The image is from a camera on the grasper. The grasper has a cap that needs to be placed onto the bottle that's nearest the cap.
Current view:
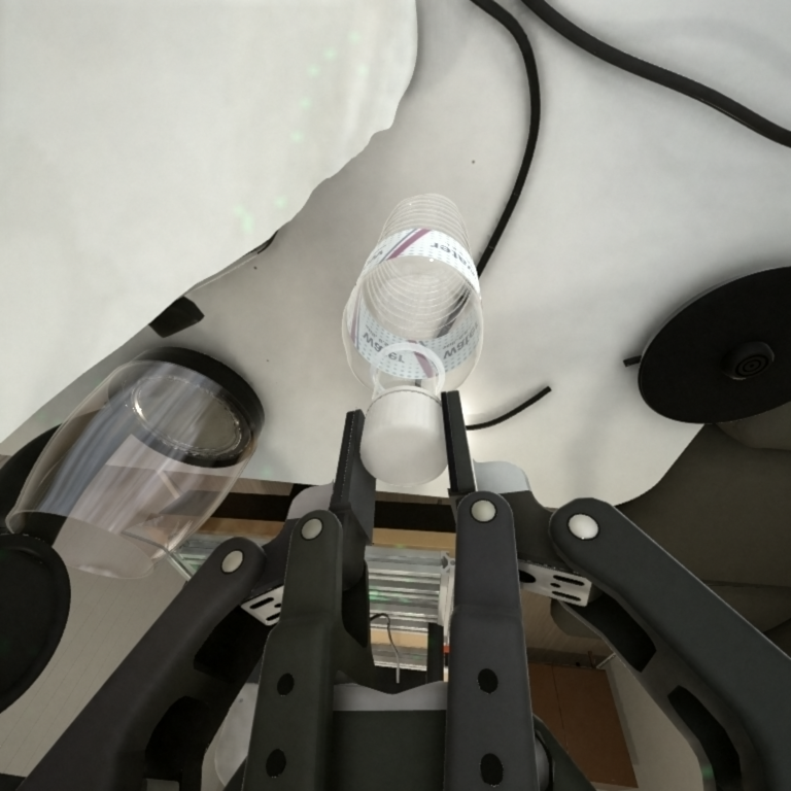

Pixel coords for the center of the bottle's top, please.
[403, 405]
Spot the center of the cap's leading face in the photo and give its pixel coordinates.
[406, 419]
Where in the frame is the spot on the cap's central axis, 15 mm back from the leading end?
[405, 450]
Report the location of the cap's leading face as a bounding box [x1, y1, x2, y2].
[366, 385, 447, 448]
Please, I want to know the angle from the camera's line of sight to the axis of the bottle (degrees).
41.9°
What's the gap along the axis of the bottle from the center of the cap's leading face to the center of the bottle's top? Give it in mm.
5 mm
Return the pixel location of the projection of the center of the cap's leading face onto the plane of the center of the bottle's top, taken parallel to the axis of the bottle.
[407, 410]
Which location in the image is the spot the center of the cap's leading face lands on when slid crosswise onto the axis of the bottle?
[402, 415]
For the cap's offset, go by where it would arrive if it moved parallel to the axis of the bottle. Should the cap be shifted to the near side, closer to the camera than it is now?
Yes
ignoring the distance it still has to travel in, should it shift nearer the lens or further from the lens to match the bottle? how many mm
nearer the lens, 2 mm
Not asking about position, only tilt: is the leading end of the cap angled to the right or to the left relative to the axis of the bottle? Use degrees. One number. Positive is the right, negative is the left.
-2.3
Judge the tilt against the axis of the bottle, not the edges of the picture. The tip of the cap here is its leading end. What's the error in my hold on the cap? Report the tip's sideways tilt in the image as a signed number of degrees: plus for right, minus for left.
-2.3°
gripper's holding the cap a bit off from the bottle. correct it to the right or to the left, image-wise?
to the left
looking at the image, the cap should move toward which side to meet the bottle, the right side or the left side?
the left side
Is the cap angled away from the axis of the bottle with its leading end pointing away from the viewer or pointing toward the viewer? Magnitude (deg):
away, 4.7°
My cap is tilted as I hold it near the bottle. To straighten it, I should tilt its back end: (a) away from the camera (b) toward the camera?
a
